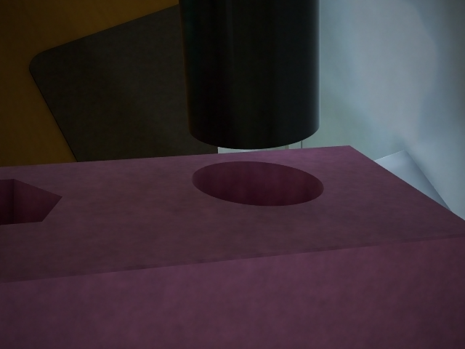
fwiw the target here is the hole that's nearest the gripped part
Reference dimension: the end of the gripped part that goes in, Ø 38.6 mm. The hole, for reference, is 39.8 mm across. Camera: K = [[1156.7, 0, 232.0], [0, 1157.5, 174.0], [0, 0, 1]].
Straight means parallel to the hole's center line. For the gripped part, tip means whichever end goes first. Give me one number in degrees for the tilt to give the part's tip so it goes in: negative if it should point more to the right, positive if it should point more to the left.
+6°

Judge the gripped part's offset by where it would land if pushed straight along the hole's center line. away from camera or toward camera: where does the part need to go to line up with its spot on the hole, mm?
away from camera, 9.9 mm

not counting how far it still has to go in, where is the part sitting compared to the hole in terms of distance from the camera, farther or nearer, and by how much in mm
nearer, 9.9 mm

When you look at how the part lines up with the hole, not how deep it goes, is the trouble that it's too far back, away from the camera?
No

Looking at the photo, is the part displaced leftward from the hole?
Yes

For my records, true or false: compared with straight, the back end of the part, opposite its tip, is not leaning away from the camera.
True

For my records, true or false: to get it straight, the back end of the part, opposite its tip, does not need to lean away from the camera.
False

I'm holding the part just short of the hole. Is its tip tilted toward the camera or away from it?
Away from the camera.
